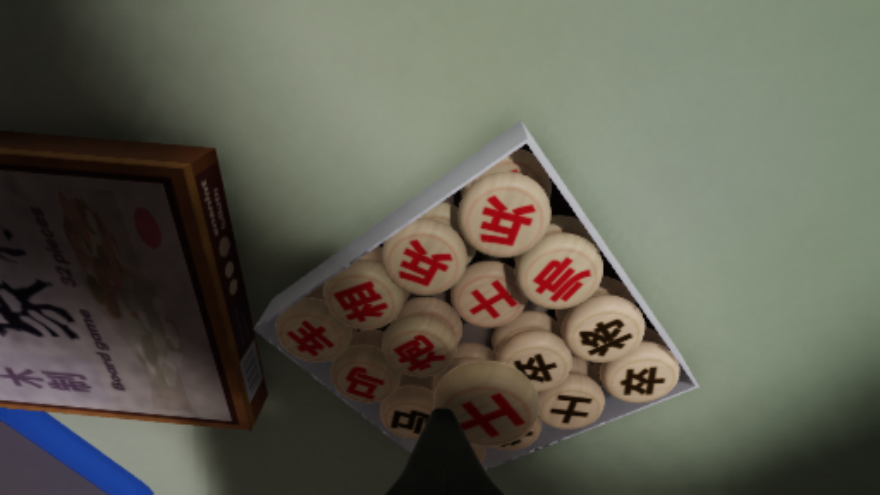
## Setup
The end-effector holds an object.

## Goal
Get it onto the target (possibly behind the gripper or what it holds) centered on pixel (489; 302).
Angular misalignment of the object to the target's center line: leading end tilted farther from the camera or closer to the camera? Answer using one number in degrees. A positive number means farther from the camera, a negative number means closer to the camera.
1

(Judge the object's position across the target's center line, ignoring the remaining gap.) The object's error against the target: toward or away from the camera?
Toward

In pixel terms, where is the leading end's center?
x=485, y=391

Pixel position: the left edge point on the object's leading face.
x=437, y=391

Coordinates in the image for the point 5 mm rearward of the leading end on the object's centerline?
x=485, y=407

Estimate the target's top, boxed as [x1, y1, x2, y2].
[452, 272, 526, 329]

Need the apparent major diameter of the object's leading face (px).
96

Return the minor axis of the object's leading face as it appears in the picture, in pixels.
66

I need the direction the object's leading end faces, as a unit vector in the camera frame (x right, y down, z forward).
[0.08, -0.51, 0.86]

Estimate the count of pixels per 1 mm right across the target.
2.9

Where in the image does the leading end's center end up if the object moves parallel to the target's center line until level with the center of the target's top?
x=481, y=298
